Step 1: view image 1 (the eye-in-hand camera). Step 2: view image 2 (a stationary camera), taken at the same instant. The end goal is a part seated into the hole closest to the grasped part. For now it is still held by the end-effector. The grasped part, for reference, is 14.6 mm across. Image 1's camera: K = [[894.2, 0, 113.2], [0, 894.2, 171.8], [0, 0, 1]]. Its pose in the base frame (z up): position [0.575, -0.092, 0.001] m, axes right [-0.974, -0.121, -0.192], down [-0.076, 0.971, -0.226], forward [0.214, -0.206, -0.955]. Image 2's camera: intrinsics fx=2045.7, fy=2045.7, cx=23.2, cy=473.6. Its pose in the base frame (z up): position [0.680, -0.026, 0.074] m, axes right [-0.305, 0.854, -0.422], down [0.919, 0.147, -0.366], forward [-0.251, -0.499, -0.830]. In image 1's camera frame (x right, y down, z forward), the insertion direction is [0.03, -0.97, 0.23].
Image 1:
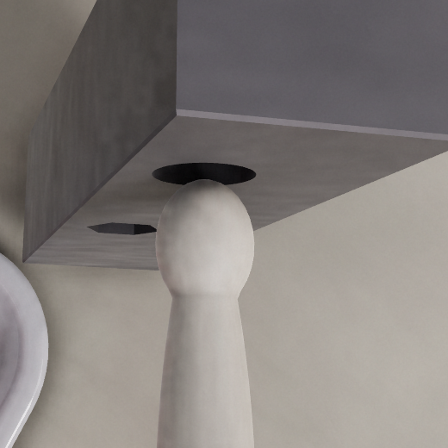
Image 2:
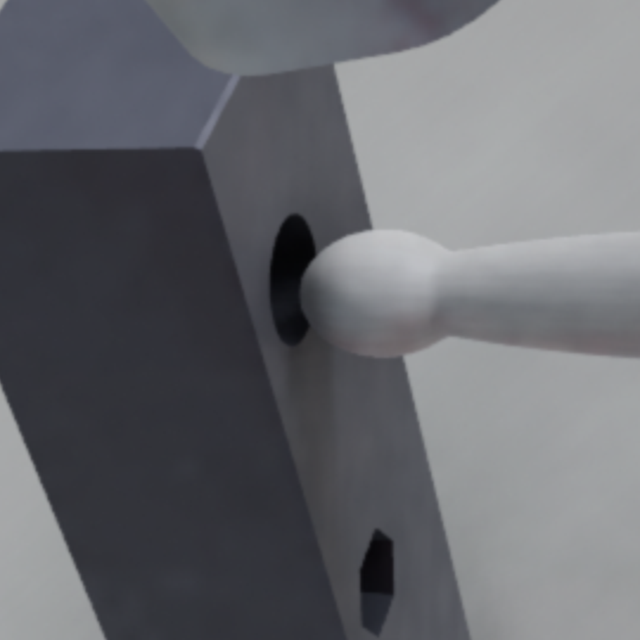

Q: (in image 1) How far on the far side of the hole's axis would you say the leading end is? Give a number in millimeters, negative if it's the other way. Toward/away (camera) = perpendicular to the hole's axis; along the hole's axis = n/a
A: 3.0

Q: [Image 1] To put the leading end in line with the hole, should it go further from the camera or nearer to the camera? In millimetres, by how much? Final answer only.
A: nearer, 3.0 mm

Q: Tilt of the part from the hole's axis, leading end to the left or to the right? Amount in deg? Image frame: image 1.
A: 0°
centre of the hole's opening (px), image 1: [203, 174]
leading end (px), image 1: [204, 180]
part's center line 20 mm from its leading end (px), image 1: [204, 313]
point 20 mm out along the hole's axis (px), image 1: [203, 311]
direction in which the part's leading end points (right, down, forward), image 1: [0.02, -0.97, 0.23]
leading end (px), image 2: [302, 293]
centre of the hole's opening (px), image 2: [294, 280]
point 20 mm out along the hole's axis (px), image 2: [462, 283]
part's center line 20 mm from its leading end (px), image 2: [470, 294]
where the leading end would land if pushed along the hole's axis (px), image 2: [301, 293]
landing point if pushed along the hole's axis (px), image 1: [204, 179]
